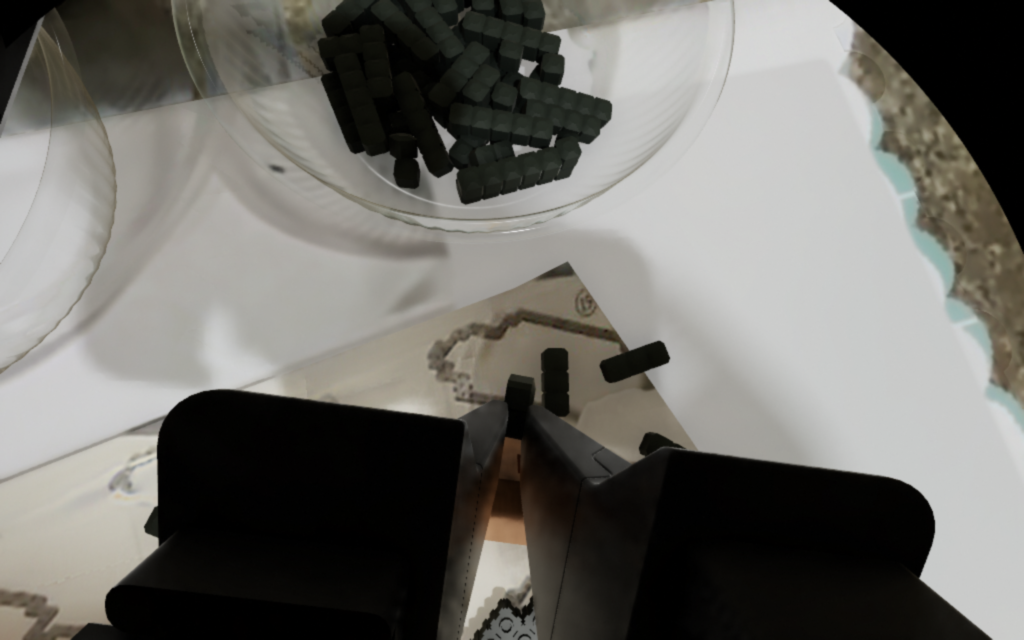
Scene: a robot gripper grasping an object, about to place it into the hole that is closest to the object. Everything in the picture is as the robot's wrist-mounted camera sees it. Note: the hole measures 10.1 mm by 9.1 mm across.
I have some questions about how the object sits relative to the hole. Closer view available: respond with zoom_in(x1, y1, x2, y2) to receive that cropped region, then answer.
zoom_in(410, 340, 580, 510)
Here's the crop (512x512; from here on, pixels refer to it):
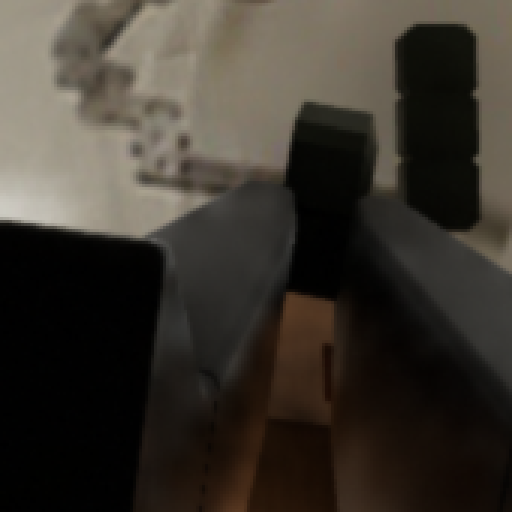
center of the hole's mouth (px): [373, 378]
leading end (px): [313, 282]
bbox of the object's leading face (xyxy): [267, 256, 353, 308]
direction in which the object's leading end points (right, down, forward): [-0.15, 0.97, 0.18]

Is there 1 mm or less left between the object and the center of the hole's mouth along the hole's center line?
no
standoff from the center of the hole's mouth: 7.2 mm
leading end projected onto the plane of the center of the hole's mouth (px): [302, 355]
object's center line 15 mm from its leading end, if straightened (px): [339, 126]
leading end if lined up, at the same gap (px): [386, 304]

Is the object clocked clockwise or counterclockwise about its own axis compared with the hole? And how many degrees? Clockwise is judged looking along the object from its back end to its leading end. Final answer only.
clockwise, 8°

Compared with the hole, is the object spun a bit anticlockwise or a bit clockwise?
clockwise

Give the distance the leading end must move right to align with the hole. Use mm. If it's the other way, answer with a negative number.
6.8

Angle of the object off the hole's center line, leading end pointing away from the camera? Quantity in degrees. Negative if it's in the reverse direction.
0

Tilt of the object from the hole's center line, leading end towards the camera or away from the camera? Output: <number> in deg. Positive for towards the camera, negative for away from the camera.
0

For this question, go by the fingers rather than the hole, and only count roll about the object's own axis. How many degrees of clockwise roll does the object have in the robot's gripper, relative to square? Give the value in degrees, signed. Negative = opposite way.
8
